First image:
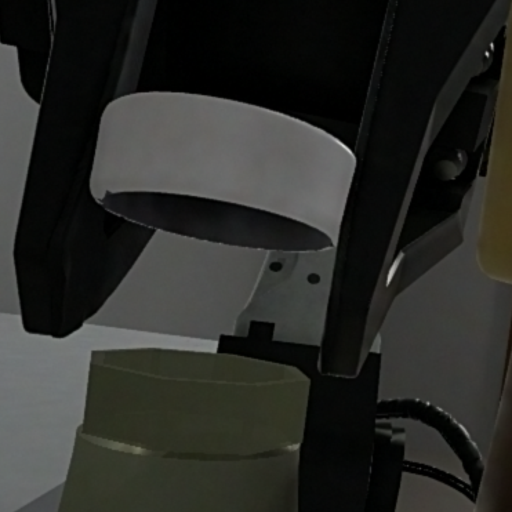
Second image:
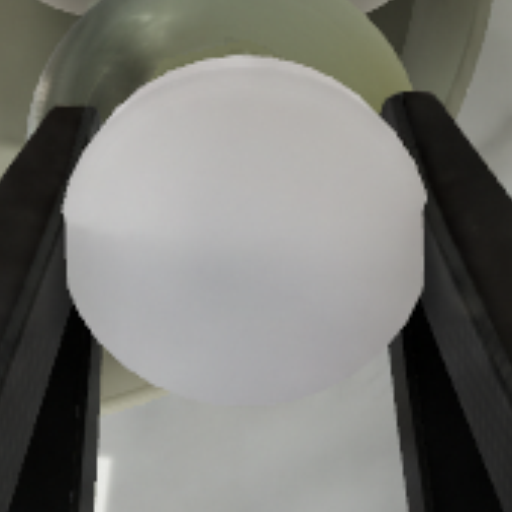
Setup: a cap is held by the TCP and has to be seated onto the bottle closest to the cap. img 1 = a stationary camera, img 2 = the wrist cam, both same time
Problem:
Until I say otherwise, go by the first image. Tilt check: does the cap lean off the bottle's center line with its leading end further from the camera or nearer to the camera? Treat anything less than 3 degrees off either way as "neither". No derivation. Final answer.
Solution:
nearer

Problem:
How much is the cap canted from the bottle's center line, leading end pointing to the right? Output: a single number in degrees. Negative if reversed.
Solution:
-2.6

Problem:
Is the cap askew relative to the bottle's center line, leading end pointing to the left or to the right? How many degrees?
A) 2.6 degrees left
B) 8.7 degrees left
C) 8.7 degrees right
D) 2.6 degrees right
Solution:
A

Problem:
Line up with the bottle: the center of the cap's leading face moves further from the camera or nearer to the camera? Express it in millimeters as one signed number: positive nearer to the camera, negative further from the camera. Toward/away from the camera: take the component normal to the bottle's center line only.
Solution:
+6.2

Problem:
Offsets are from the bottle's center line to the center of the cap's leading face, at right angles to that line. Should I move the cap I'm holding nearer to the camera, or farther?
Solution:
I should move it nearer.

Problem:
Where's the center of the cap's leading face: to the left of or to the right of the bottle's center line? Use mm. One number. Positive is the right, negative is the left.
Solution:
+0.3
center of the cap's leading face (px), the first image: (221, 225)
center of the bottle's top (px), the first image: (201, 365)
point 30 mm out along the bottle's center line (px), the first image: (232, 116)
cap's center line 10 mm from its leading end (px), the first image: (234, 149)
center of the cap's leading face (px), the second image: (244, 214)
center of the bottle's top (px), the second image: (232, 151)
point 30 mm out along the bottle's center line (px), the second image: (241, 152)
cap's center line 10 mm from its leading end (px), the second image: (246, 244)
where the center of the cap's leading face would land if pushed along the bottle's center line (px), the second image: (238, 204)
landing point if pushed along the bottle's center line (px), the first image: (204, 358)
